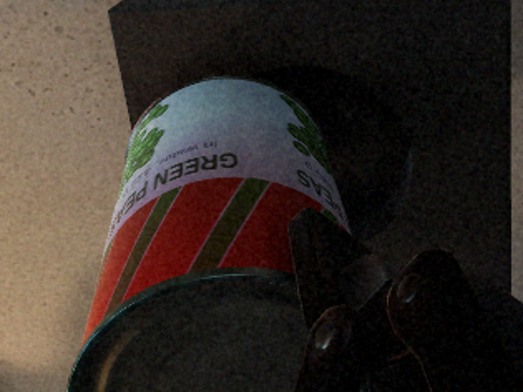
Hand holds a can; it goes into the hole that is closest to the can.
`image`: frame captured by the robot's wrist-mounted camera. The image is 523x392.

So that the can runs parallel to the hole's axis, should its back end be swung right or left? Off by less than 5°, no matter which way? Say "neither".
left
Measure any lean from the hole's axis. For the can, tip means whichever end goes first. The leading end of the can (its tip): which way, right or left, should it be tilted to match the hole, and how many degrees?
Right, 14°
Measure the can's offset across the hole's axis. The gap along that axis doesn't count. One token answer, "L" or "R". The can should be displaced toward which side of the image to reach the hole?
R
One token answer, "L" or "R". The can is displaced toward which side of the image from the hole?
L
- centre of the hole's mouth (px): [305, 164]
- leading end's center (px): [227, 166]
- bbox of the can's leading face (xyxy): [125, 73, 327, 250]
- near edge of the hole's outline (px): [342, 73]
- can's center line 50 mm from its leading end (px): [230, 247]
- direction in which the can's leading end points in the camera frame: [-0.05, -0.37, 0.93]
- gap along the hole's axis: 12.9 mm
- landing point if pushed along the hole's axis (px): [235, 151]
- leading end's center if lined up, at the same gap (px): [300, 180]
